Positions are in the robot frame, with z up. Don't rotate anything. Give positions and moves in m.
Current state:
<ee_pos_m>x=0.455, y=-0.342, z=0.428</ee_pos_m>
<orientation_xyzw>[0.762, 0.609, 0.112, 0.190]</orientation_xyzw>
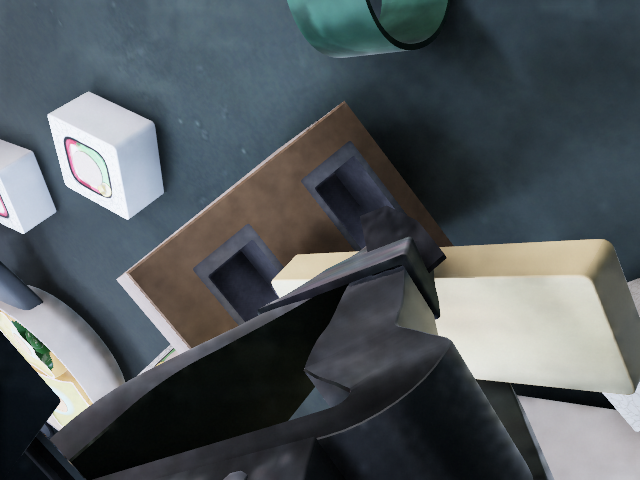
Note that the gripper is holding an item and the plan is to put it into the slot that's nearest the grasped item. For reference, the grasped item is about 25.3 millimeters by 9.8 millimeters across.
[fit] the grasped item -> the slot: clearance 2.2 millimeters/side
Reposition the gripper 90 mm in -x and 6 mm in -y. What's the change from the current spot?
x=-0.090, y=-0.006, z=0.000
